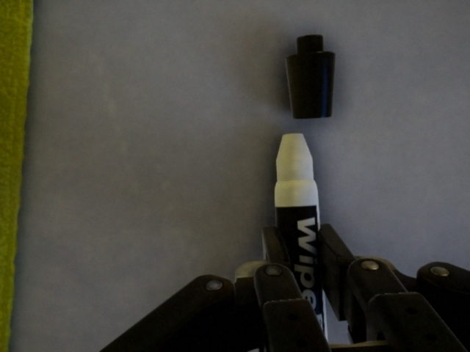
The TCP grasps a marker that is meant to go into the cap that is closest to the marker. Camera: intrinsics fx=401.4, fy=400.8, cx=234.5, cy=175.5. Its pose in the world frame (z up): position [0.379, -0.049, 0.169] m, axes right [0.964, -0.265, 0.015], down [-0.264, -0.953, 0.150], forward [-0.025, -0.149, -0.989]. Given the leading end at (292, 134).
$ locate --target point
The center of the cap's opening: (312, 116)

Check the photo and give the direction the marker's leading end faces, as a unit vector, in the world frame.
[0.22, 0.96, -0.20]
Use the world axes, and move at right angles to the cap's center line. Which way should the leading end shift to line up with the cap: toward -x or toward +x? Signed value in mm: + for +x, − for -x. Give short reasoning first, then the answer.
Move to the right ≈ 7.8 mm, along [0.96, -0.20, 0.18]
Move away from the viewer ≈ -2.1 mm, along [0.18, -0.02, -0.98]
x: 7.8 × 0.96 + -2.1 × 0.18 = 7.1 mm
Final answer: +7.1
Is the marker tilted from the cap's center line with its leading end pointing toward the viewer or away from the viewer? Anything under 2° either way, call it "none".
away
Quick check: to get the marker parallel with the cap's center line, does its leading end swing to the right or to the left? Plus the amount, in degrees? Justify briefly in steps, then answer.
Leading end at (292, 134)
50 mm back along its center line: (299, 259)
If it were straight, that would be at (297, 252)
The difference has a component of 2.5 px to the right
At about 2.46 px/mm, that's 2.5 / 2.46 = 1.0 mm
Its tail end leans asin(1.0 / 50) = 1° that way, so its leading end points to the left
Final answer: right, 1°
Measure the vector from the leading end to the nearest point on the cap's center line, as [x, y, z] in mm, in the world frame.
[7.2, -1.5, 3.5]
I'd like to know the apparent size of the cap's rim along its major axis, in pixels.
38 px
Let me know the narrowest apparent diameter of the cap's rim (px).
1 px
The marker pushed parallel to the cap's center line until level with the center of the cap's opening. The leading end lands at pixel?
(292, 117)
